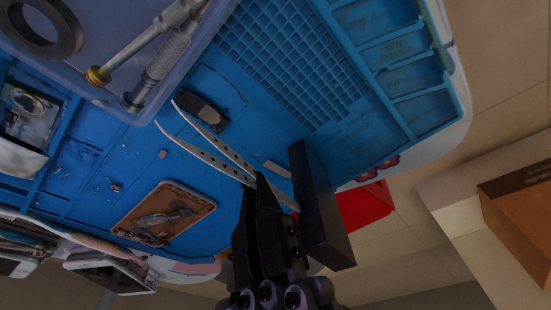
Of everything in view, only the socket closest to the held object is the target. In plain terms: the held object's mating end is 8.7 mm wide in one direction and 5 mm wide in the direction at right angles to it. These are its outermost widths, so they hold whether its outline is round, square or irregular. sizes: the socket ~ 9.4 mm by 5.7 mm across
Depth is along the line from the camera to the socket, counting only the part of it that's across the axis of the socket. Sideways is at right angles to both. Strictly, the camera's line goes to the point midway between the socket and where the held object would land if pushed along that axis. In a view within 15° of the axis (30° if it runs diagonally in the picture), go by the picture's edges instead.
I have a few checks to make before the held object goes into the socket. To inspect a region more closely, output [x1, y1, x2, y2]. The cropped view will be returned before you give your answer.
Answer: [230, 160, 330, 260]
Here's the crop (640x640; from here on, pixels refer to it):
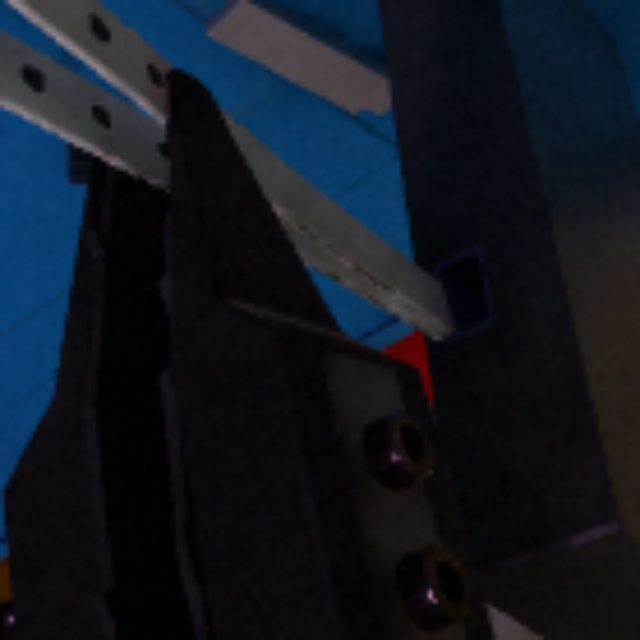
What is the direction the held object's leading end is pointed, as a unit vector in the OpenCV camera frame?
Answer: [0.67, 0.55, 0.50]
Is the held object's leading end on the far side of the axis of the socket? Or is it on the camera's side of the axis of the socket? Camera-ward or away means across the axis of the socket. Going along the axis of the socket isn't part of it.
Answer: Camera's side
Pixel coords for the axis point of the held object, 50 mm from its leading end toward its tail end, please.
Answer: (123, 97)
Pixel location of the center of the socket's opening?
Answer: (463, 293)
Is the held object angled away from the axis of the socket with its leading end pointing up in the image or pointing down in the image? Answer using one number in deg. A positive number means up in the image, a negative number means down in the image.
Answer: 4
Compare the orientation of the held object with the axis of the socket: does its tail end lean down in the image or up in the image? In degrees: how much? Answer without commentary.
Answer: Down, 4 degrees
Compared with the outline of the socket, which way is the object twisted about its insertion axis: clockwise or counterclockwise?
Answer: It's twisted counterclockwise.
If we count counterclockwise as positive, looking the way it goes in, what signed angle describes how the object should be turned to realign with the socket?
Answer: -9°
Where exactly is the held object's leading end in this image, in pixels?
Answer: (438, 312)
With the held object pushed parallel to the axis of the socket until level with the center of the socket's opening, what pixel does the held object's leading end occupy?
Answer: (453, 324)
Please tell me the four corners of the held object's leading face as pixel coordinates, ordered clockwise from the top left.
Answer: (421, 294), (440, 280), (455, 330), (436, 344)
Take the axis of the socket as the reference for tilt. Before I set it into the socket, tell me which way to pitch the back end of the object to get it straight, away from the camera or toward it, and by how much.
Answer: Toward the camera by 5°
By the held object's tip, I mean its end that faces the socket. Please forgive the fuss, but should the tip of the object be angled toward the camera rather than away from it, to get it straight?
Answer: No
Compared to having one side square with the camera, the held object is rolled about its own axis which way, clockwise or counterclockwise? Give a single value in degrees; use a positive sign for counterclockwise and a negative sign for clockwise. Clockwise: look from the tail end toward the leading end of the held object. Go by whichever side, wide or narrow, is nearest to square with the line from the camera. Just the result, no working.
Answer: -30
